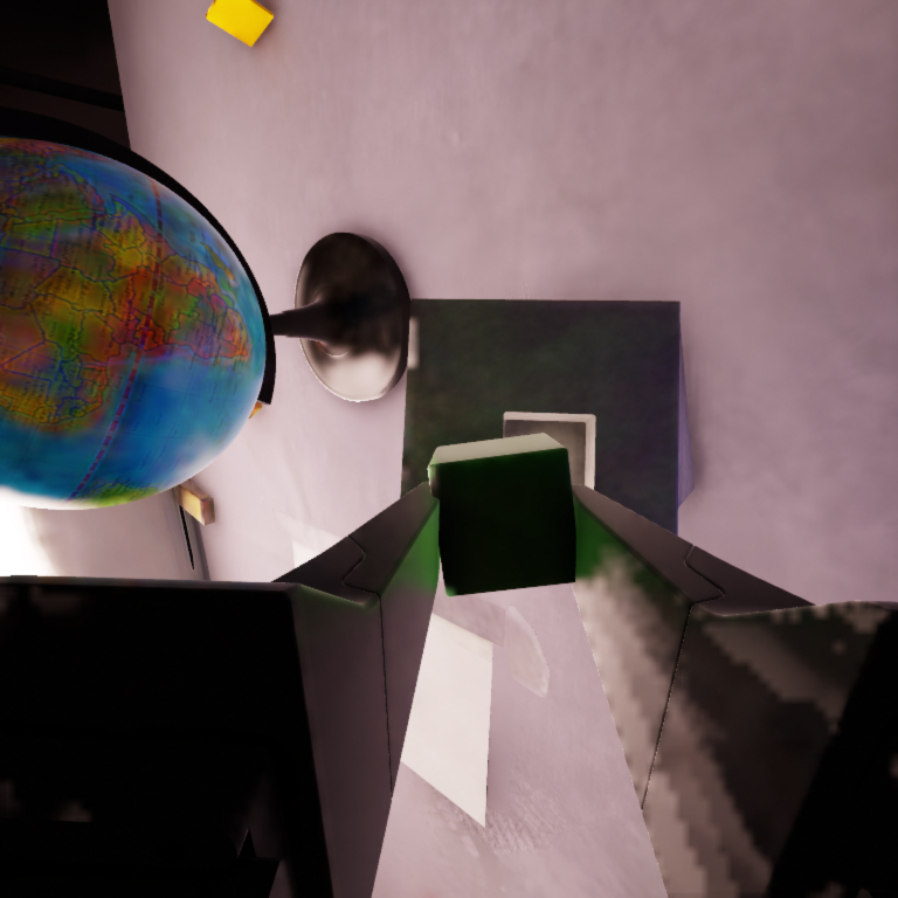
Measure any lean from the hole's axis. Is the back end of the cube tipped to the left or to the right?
right
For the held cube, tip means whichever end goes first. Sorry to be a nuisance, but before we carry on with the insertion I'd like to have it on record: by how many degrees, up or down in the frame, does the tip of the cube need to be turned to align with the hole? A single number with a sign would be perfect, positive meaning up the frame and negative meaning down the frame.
-13°
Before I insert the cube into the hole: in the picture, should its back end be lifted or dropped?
Lifted
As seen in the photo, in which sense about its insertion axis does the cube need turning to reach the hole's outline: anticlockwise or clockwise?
clockwise
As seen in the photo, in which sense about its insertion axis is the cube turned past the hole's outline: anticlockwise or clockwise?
anticlockwise
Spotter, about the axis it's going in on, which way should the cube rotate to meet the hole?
Clockwise
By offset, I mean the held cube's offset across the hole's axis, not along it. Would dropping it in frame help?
No
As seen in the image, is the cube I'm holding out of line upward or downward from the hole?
downward
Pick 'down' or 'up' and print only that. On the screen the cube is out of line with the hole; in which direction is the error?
down
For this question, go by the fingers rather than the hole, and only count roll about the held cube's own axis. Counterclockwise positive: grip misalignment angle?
+9°
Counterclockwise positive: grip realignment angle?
-9°
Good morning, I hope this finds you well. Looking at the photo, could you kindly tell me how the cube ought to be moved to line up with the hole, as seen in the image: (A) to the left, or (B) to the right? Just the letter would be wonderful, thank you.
B
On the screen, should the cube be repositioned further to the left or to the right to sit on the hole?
It should be repositioned further to the right.
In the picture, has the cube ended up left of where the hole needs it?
Yes
